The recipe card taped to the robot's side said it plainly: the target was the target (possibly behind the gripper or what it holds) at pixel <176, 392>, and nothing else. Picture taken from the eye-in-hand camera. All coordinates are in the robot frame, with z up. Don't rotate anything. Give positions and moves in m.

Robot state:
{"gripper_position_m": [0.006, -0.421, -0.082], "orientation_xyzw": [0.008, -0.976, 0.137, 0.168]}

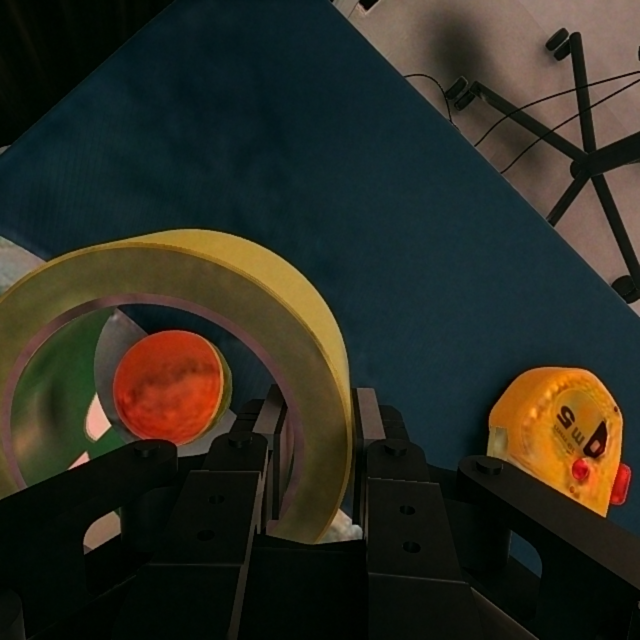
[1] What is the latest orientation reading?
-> [0.008, -0.976, 0.137, 0.168]
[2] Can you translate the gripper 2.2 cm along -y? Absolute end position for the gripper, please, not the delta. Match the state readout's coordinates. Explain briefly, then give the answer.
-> Now at [0.006, -0.421, -0.082]
Move by [0.000, -0.022, 0.000]
x: 0.006 + 0.000 = 0.006
y: -0.421 - 0.022 = -0.443
z: -0.082 + 0.000 = -0.082
Answer: [0.006, -0.443, -0.082]
